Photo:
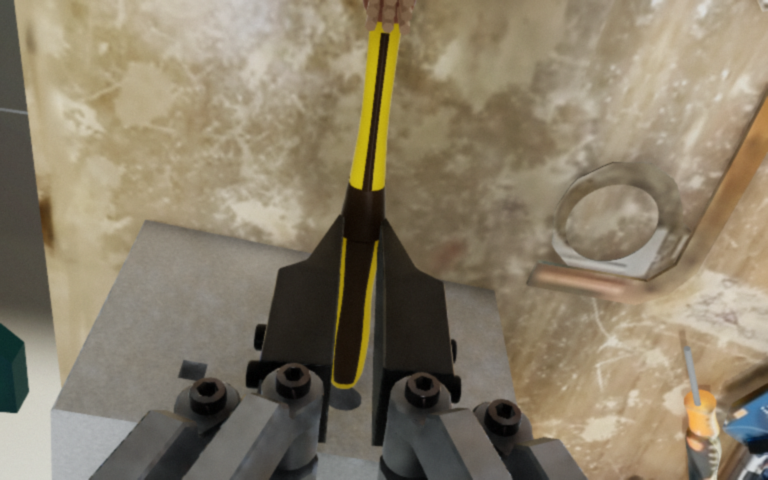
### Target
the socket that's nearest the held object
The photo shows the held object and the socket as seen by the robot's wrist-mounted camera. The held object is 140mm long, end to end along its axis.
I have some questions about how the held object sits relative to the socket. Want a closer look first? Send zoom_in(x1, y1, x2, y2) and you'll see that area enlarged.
zoom_in(250, 260, 430, 440)
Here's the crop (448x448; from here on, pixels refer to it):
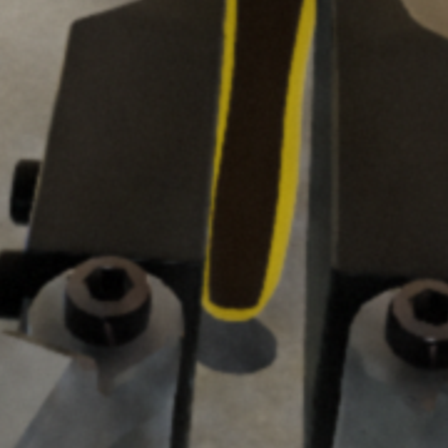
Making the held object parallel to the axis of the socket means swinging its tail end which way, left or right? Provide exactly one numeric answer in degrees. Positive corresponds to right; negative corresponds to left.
+6
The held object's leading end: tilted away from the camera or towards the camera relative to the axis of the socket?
Away
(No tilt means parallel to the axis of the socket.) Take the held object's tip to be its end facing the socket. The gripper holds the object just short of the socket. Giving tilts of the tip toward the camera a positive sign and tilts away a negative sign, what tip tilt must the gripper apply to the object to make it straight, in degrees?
+9°
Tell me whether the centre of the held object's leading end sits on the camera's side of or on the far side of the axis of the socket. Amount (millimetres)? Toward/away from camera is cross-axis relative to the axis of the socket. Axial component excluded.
Far side, 3.4 mm
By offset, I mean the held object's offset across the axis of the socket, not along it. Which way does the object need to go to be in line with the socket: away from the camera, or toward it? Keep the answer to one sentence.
It needs to go toward the camera.
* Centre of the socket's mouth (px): [228, 340]
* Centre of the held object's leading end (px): [231, 312]
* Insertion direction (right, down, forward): [-0.25, 0.79, 0.56]
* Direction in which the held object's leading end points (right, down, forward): [-0.11, 0.73, 0.68]
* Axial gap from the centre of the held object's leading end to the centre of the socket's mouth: 1.3 mm
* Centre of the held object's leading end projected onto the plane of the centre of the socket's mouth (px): [229, 319]
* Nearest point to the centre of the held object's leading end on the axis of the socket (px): [231, 333]
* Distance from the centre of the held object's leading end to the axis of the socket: 3.5 mm
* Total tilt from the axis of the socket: 11°
